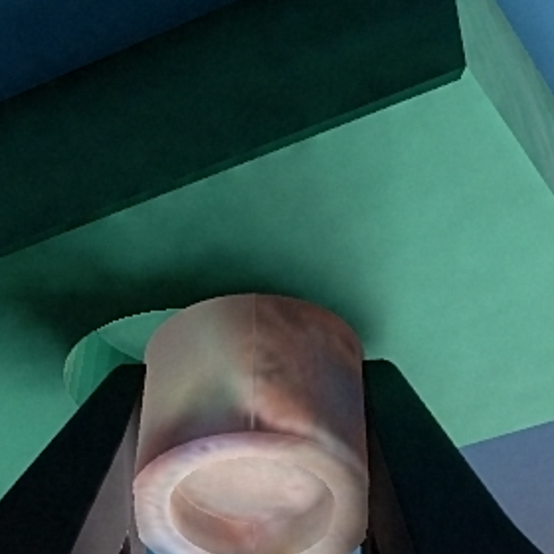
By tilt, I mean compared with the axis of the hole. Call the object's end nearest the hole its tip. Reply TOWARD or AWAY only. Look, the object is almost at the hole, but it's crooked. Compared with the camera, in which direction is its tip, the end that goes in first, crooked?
AWAY
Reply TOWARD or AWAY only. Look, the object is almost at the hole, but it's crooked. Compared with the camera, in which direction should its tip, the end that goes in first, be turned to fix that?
TOWARD
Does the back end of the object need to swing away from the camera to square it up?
Yes
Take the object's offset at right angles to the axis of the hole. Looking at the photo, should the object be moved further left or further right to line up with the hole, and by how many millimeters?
Further left, 6 mm
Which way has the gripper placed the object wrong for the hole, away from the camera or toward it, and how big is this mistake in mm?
Toward the camera, 6 mm.
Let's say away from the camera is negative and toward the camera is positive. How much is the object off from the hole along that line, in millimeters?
+6 mm
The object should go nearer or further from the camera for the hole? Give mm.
Further, 6 mm.
